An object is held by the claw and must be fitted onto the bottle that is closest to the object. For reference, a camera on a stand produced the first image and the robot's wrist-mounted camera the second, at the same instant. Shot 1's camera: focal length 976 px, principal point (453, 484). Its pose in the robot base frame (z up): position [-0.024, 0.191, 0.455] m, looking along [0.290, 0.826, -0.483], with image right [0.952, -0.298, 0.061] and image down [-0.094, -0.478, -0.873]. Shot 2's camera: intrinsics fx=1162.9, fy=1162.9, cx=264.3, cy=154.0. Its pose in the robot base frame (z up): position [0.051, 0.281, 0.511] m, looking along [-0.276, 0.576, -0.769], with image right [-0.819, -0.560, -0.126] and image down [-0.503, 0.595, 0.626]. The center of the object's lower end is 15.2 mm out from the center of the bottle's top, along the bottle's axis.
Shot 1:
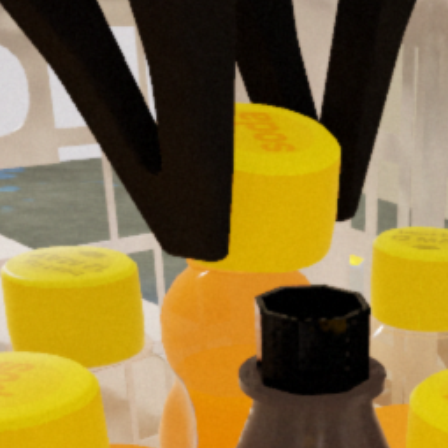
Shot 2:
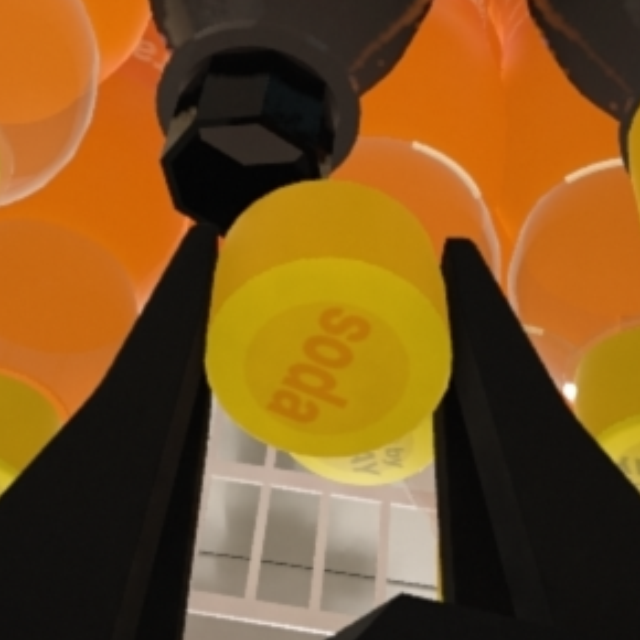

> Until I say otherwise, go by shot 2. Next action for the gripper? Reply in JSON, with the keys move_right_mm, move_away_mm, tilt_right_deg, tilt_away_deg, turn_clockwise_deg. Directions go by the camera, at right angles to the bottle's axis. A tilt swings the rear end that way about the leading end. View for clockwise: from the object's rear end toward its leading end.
{"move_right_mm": -12.9, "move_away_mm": -0.1, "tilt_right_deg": -3, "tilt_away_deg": 13, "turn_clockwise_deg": 0}
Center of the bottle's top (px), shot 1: (311, 301)
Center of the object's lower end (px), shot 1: (254, 234)
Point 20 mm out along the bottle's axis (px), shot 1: (310, 198)
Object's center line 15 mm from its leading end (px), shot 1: (258, 154)
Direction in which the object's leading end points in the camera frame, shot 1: [-0.18, 0.75, 0.64]
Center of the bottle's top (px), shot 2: (242, 181)
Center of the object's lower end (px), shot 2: (327, 276)
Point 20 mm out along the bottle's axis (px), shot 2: (219, 286)
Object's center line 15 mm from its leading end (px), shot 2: (327, 348)
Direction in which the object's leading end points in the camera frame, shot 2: [0.04, -0.45, 0.89]
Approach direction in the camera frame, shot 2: [0.13, -0.63, 0.77]
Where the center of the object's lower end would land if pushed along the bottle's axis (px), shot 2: (336, 197)
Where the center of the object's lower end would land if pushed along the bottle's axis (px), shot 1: (257, 314)
